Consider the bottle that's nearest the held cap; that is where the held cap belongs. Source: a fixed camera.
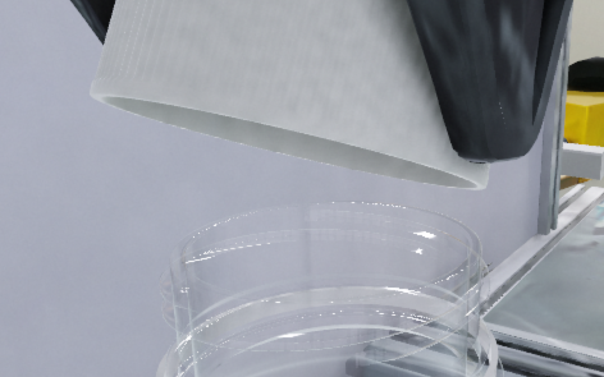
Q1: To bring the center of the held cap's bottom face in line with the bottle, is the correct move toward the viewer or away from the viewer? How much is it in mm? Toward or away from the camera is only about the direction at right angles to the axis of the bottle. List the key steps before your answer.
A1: Lower end at (304, 149), bottle at (335, 242)
Gap along the axis ≈ 12.9 mm
Pushed straight on, it lands at (308, 253)
Its miss has a component of 9.9 px toward the viewer
Scale that way ≈ 2.78 px/mm
Offset = 9.9 / 2.78 = 3.6 mm
So: 3.6 mm away
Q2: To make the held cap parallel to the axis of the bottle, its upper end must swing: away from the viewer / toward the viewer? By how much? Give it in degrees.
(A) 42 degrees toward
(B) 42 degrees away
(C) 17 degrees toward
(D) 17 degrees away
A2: C
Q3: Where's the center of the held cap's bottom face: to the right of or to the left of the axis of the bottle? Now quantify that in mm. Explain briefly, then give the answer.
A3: Lower end at (304, 149), bottle at (335, 242)
Gap along the axis ≈ 12.9 mm
Pushed straight on, it lands at (308, 253)
Its miss has a component of 26.5 px to the left
Scale that way ≈ 8.48 px/mm
Offset = 26.5 / 8.48 = 3.1 mm
So: 3.1 mm left
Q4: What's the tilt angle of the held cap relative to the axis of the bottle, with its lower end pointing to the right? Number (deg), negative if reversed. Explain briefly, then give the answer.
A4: Lower end at (304, 149)
10 mm back along its center line: (324, 66)
If it were straight, that would be at (301, 62)
The difference has a component of 22.6 px to the right
At about 9.24 px/mm, that's 22.6 / 9.24 = 2.4 mm
Its upper end leans asin(2.4 / 10) = 14° that way, so its lower end points to the left
So: -14
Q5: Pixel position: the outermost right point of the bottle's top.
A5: (480, 235)
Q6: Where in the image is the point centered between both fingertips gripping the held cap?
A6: (282, 110)
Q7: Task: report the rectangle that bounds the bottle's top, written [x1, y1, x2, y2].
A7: [169, 200, 480, 303]
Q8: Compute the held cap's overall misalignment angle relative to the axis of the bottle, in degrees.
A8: 22
